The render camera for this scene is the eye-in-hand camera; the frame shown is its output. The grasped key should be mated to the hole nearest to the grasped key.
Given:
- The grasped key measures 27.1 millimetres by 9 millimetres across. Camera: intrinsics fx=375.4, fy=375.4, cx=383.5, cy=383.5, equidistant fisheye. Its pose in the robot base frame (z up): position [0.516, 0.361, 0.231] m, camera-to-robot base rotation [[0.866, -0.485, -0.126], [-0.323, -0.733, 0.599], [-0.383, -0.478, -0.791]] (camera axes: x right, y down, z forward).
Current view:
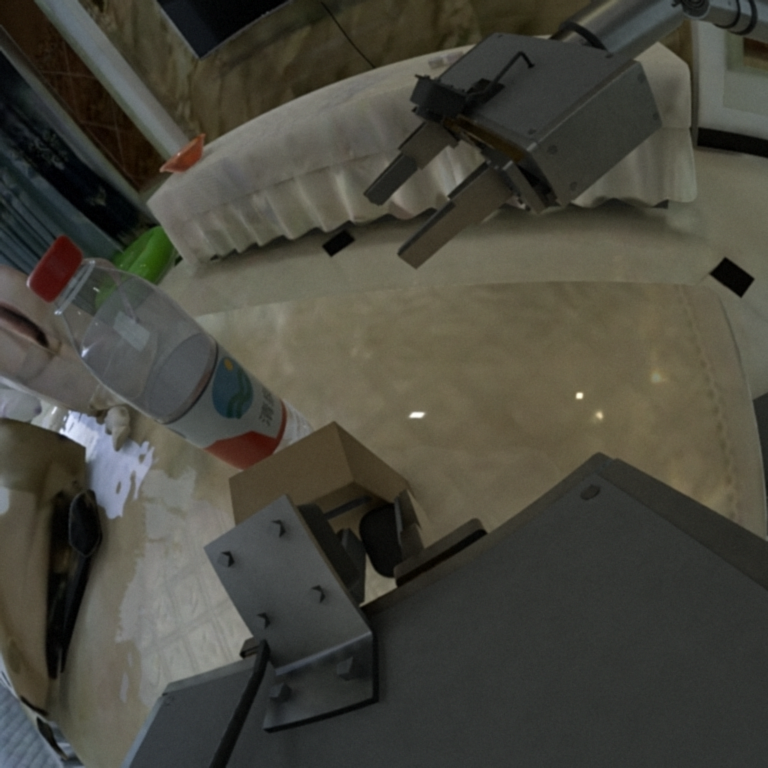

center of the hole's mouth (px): (338, 511)
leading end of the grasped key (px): (378, 508)
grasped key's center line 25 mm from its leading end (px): (397, 553)
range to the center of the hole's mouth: 17.7 cm
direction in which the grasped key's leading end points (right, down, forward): [-0.37, -0.70, 0.61]
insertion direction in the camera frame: [-0.32, -0.73, 0.60]
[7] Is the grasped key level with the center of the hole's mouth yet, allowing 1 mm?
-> yes
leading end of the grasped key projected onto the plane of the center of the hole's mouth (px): (377, 507)
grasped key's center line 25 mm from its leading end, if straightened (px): (395, 554)
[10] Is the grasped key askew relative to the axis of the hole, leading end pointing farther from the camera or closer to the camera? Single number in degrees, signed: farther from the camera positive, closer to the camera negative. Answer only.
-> +2
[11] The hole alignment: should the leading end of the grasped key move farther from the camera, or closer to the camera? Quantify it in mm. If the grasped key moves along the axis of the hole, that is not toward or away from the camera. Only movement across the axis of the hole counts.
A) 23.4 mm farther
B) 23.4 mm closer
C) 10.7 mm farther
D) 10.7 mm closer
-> D
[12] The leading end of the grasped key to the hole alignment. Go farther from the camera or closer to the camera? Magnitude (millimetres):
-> closer, 10.7 mm
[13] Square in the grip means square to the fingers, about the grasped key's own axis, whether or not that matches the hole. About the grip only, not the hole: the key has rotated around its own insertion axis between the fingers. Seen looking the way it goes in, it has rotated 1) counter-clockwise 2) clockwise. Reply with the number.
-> 2
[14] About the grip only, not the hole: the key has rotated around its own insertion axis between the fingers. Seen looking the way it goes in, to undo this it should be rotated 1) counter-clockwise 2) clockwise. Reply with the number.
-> 1
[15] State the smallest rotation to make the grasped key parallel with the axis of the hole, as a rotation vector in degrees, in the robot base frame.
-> [0, 0, -4]
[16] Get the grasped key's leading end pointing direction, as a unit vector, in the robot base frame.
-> [-0.06, 1.00, -0.01]
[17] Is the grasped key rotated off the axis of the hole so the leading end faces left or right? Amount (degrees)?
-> left, 3 degrees
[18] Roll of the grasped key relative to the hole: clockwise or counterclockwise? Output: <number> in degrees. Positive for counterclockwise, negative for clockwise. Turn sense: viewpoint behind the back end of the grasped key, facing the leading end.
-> -11
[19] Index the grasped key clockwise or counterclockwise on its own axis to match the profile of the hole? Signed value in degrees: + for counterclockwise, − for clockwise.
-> +11
